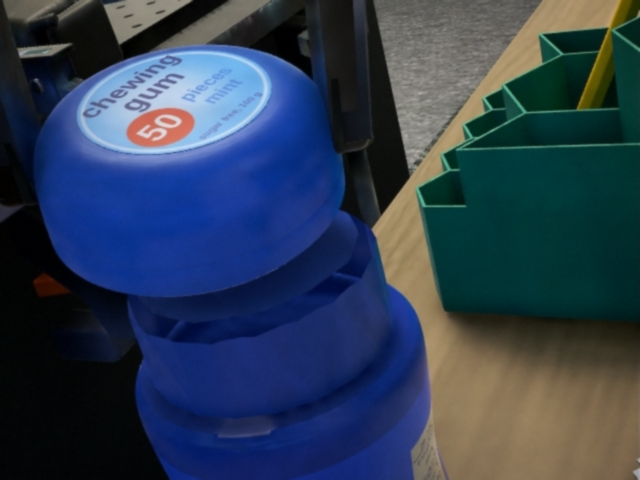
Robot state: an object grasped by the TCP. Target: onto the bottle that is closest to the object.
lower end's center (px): (198, 200)
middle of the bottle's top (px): (246, 255)
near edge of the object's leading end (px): (222, 292)
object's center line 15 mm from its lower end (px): (180, 130)
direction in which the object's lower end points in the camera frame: [0.12, 0.78, 0.62]
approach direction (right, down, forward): [0.23, 0.86, 0.45]
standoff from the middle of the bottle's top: 12 mm
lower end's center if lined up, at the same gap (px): (228, 198)
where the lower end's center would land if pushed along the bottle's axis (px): (216, 256)
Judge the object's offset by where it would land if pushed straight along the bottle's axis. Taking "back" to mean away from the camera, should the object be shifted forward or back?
forward
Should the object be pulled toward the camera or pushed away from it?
pulled
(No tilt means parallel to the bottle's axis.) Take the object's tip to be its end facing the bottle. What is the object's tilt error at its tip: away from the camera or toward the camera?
The tip is off by 11.8° away from the camera.
